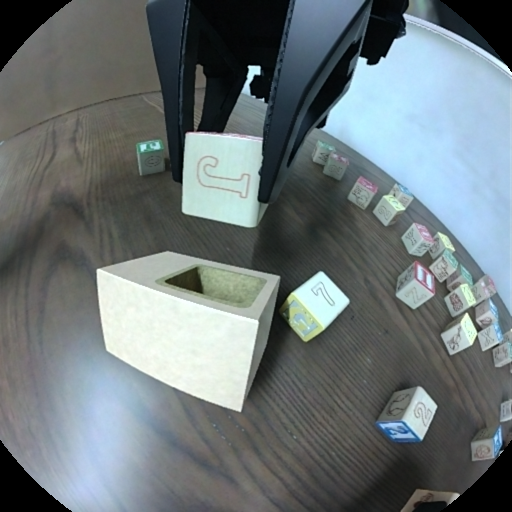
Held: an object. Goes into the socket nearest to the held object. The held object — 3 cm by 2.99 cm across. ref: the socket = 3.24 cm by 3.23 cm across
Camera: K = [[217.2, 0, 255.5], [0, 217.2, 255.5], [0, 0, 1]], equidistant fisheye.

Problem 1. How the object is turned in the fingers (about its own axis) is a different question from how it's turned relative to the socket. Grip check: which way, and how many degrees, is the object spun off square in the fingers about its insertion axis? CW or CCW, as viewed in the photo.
CCW 6°
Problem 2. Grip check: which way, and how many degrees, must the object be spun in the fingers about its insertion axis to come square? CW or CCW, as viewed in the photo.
CW 6°
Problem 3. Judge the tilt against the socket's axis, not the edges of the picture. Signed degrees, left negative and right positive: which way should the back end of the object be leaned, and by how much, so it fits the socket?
+3°
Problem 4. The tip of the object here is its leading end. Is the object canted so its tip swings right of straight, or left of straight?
Right
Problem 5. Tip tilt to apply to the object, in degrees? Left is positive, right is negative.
+3°
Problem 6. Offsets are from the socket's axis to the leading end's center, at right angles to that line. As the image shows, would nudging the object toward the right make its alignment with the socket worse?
Yes
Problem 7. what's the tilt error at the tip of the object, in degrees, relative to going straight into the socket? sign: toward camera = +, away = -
-21°
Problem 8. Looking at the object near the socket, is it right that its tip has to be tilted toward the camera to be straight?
Yes
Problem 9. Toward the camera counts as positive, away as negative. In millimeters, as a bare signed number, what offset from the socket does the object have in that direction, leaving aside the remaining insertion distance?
-6.7
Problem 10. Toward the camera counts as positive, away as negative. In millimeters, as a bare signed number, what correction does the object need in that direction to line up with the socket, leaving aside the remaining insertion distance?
6.7
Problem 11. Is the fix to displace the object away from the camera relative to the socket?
No
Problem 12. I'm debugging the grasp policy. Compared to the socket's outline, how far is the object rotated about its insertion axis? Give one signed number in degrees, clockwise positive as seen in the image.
-5°
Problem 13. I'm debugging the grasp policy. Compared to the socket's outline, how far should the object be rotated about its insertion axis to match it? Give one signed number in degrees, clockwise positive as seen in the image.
5°
